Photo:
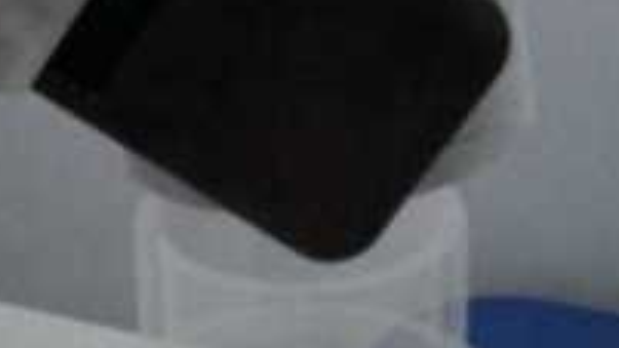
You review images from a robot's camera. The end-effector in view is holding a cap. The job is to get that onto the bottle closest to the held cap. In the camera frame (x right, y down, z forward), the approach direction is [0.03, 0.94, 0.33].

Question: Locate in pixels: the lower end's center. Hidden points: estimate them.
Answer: [325, 128]
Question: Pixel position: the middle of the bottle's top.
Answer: [300, 211]
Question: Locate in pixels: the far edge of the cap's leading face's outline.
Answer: [323, 55]
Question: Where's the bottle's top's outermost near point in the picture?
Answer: [301, 294]
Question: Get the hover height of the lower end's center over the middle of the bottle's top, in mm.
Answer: 4.2 mm
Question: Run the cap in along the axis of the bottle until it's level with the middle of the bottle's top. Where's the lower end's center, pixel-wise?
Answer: [325, 175]
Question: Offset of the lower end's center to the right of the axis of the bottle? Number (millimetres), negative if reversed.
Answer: 2.0
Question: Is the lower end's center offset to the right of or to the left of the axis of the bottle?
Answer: Right
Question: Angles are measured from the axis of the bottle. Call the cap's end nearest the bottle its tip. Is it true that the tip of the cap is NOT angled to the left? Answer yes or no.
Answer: yes
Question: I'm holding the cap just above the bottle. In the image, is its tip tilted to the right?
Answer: Yes
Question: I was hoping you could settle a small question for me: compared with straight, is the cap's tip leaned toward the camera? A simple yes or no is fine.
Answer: Yes
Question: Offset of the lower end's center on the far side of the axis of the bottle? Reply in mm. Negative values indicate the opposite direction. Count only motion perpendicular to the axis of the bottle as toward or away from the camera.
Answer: 6.2
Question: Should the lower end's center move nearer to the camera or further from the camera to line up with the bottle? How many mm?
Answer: Nearer, 6.2 mm
